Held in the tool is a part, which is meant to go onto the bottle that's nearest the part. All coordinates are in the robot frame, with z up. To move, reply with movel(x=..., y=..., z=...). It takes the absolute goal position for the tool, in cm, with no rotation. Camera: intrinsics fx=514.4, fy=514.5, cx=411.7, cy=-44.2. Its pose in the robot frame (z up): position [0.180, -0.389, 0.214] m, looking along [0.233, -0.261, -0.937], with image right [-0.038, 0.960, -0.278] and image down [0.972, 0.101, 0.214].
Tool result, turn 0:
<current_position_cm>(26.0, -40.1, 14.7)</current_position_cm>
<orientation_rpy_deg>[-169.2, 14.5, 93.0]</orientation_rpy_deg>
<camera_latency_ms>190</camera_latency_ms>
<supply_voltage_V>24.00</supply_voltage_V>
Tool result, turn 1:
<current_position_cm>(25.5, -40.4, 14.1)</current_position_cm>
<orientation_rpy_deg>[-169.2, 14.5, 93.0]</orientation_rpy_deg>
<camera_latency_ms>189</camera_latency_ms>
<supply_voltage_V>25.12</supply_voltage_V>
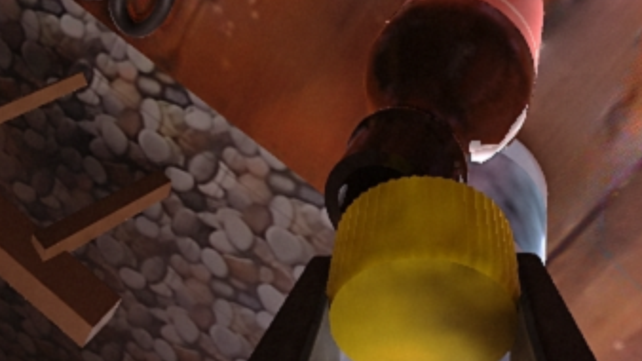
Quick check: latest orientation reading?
[-169.2, 14.5, 93.0]
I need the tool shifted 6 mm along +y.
movel(x=25.5, y=-39.8, z=14.1)
